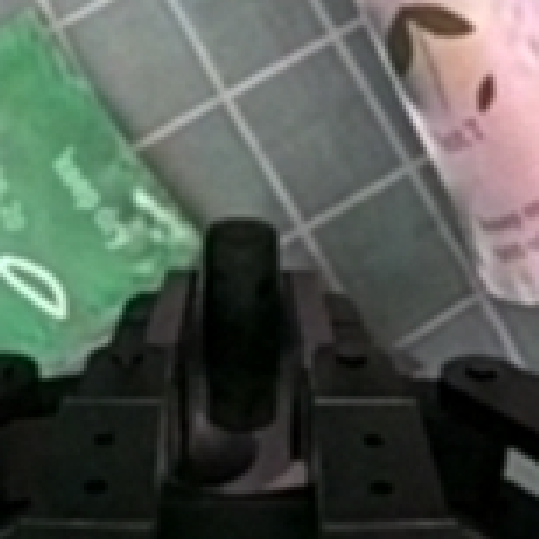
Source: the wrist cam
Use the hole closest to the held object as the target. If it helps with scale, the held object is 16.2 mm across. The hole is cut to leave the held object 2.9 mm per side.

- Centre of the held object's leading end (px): (241,408)
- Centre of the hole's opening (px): (208,448)
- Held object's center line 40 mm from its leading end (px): (241,239)
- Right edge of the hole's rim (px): (258,444)
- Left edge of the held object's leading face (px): (202,409)
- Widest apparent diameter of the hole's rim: 100 px
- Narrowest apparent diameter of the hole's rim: 75 px
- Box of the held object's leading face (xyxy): [202, 385, 280, 433]
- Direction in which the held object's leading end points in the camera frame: [-0.01, 0.96, 0.28]
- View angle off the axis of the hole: 39°
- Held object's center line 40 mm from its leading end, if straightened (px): (233,258)
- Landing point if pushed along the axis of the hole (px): (244,448)
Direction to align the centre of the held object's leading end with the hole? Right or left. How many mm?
Left, 7.8 mm
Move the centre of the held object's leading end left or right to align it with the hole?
Left
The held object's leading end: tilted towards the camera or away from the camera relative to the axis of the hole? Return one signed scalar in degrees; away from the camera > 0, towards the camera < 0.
-9
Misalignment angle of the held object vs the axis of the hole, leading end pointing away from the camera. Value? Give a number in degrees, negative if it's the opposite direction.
-9
